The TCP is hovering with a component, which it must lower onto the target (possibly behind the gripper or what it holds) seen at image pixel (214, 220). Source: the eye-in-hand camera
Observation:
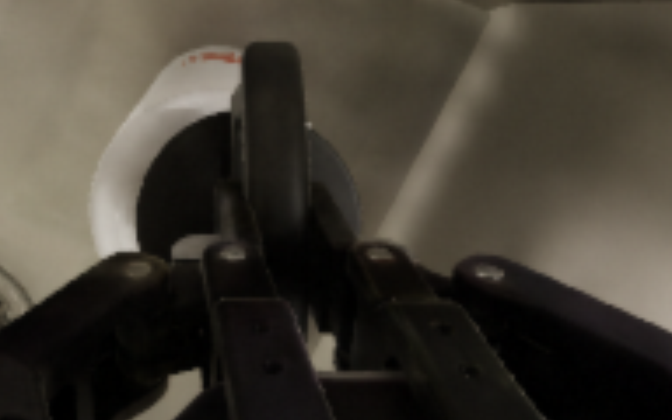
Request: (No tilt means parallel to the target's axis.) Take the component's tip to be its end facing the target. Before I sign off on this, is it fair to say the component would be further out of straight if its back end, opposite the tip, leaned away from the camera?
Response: No

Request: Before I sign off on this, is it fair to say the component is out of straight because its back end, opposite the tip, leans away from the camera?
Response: No

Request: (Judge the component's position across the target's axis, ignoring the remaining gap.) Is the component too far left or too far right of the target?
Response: right

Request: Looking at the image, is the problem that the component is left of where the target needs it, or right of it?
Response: It's right of it.

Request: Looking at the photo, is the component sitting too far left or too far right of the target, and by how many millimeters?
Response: Too far right, 8.4 mm

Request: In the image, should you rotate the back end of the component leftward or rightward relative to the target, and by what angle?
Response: Leftward, 7°

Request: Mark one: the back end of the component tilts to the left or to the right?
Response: right

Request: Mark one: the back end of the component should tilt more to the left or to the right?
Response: left

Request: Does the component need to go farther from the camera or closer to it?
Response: Farther from the camera, by 4.8 mm.

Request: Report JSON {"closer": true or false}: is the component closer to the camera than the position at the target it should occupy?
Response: {"closer": true}

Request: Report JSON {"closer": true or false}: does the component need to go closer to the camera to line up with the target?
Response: {"closer": false}
